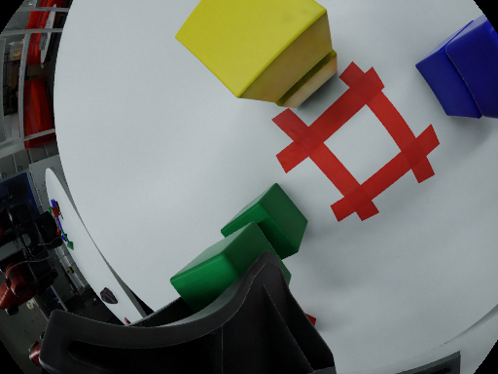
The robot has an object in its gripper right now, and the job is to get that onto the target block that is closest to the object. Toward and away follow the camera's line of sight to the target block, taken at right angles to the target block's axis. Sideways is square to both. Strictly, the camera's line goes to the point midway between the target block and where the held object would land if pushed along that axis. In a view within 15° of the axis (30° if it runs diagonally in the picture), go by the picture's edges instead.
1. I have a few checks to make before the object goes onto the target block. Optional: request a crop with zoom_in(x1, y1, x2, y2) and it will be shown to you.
zoom_in(190, 180, 330, 320)
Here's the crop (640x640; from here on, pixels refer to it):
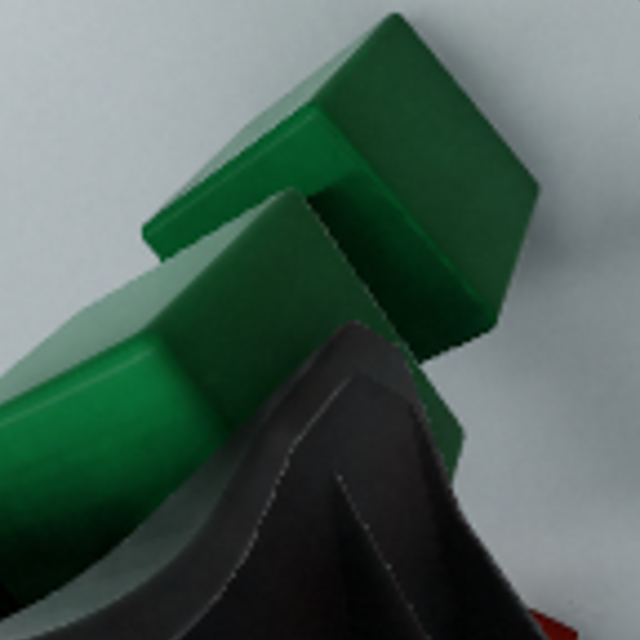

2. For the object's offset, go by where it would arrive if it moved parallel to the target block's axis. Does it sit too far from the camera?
Yes.

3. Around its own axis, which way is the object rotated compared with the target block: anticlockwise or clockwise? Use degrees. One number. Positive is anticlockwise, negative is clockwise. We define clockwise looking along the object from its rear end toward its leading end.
-4

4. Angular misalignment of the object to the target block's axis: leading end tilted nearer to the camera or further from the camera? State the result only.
further

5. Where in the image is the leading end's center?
(264, 373)

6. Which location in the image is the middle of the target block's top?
(303, 284)

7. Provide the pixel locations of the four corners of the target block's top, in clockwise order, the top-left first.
(132, 236), (308, 107), (497, 331), (299, 421)

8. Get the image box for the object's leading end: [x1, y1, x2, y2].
[79, 180, 472, 523]

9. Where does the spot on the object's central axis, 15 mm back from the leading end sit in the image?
(230, 421)

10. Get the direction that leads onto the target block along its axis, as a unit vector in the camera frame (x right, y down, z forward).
[0.41, -0.34, 0.85]

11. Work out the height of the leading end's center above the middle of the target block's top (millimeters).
17.5

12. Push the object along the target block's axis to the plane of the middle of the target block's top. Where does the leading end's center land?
(305, 313)

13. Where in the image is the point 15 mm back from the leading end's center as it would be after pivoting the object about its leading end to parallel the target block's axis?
(223, 433)
